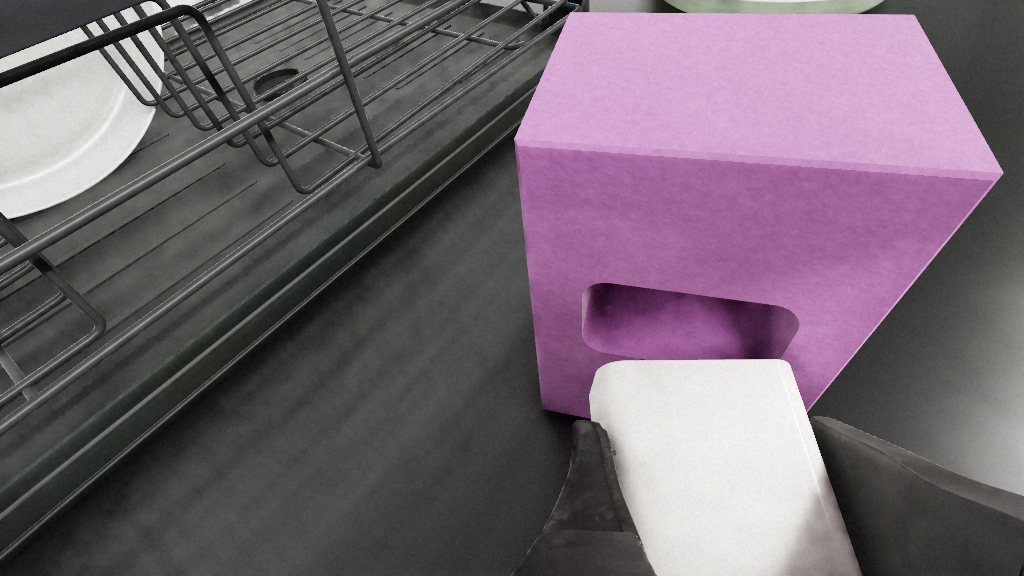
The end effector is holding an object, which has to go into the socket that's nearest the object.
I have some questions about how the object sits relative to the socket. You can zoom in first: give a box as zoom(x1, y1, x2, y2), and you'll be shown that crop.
zoom(430, 156, 850, 576)
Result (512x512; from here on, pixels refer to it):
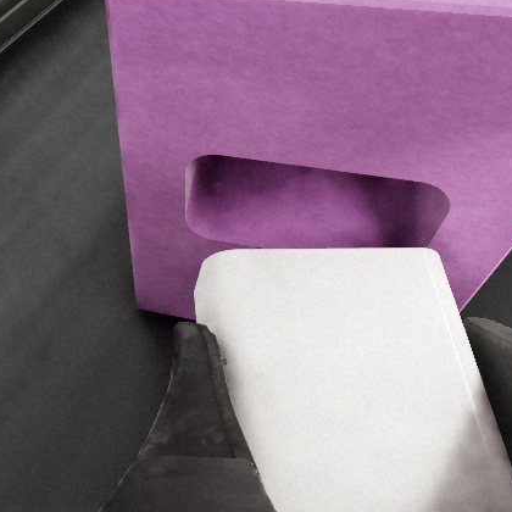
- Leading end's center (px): [308, 275]
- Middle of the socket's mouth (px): [304, 214]
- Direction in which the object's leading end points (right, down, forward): [0.00, -0.84, 0.55]
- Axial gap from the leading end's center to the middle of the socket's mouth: 6.7 mm
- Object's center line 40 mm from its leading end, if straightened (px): [297, 486]
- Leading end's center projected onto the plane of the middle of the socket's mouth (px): [309, 248]
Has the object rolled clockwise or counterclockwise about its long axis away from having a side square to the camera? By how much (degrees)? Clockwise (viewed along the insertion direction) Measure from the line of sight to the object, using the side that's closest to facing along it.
Clockwise, 19.4°
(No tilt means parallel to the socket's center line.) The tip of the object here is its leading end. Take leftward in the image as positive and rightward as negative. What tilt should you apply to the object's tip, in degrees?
-13.2°
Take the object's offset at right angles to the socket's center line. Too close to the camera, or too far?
Too far.
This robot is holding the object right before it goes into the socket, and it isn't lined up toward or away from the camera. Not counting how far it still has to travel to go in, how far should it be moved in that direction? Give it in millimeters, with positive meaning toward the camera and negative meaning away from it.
+12.1 mm
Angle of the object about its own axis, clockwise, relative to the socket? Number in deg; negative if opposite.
5.3
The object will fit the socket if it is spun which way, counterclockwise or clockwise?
counterclockwise
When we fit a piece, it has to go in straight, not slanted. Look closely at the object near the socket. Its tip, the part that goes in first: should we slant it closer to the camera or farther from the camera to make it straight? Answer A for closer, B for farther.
B
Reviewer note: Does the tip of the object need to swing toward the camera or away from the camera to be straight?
The tip needs to swing 8.6° away from the camera.
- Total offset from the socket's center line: 12.2 mm
